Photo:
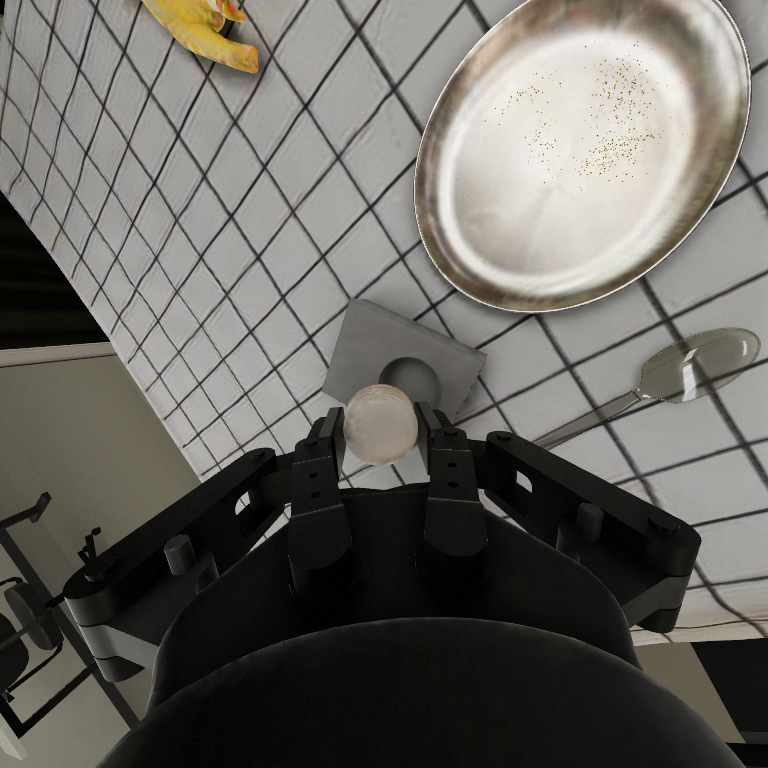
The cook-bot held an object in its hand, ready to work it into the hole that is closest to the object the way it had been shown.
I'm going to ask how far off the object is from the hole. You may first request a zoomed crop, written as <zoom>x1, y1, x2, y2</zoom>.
<zoom>310, 330, 470, 490</zoom>
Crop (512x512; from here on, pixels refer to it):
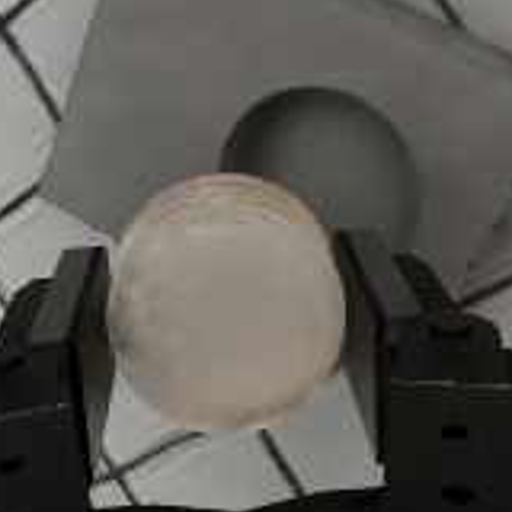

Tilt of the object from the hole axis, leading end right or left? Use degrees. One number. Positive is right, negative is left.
-24

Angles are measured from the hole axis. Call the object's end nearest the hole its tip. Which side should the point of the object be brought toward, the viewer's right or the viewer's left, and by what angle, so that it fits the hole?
The viewer's right, 24°

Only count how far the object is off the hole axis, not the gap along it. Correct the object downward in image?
No

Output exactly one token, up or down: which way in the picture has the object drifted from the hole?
down

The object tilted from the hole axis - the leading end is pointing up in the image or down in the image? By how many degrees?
Up, 1 degree
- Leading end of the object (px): [223, 280]
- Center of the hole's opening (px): [314, 193]
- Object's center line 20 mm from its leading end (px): [227, 332]
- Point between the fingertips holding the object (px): [224, 305]
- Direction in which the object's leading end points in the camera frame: [-0.04, -0.29, 0.96]
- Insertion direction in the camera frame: [0.37, -0.26, 0.89]
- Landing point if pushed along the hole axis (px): [281, 225]
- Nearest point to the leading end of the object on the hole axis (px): [260, 244]
